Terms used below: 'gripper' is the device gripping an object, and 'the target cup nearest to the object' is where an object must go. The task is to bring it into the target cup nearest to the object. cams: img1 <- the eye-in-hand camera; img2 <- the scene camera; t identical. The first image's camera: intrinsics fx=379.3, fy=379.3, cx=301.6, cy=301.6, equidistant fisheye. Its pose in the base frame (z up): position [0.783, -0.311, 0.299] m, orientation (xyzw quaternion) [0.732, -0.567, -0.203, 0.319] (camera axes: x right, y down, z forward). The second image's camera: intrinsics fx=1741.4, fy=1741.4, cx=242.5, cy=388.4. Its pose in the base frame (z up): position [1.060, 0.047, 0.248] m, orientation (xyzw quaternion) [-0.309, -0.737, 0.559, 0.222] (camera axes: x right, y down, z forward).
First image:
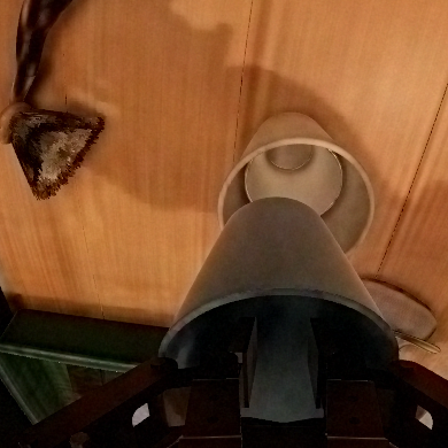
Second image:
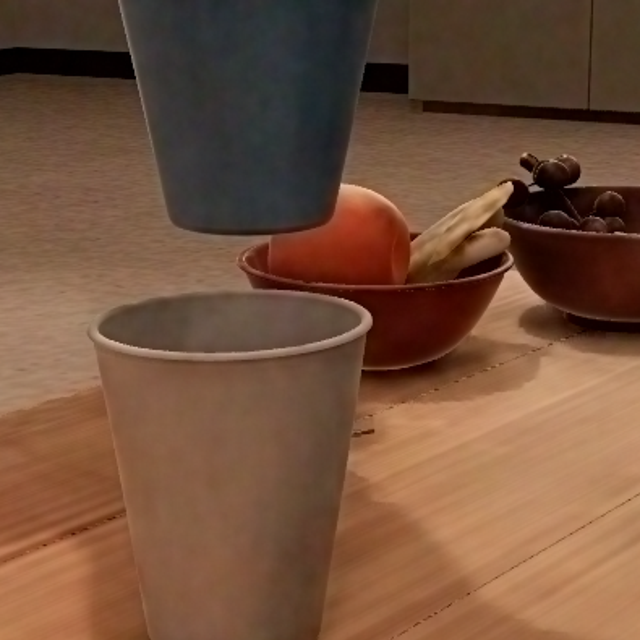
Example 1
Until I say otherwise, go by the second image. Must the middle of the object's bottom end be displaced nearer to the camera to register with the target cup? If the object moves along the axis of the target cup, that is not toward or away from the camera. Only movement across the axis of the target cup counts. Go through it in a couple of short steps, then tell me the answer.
The second image: leading end at (251, 222), target cup at (230, 320)
The first image: leading end at (275, 240), target cup at (296, 215)
Let g be the gap along the axis, d the offset away from the second image's camera, and s the offset to the right in the second image
s ≈ 7.3 mm
In the second image it looks 30.5 mm out along the axis: 0.97 g + 0.24 d = 30.5
In the first image it looks 11.1 mm out along the axis: 0.52 g + 0.77 d + 0.36 s = 11.1
Solving: g = 34.5 mm, d = -12.3 mm
=> No

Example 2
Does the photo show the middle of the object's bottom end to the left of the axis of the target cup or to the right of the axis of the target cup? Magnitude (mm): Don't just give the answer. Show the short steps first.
Leading end at (251, 222), target cup at (230, 320)
Gap along the axis ≈ 34.4 mm
Pushed straight in, it lands at (253, 329)
Its miss has a component of 22.7 px to the right
Scale that way ≈ 3.09 px/mm
Offset = 22.7 / 3.09 = 7.3 mm
=> 7.3 mm right
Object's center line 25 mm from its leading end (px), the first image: (275, 273)
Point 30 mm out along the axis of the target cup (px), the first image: (299, 245)
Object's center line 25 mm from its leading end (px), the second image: (250, 143)
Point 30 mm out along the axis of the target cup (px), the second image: (228, 229)
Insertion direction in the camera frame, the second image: [0.02, 0.96, 0.28]
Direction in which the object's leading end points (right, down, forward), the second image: [0.02, 0.96, 0.27]
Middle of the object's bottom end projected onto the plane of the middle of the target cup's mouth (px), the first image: (274, 205)
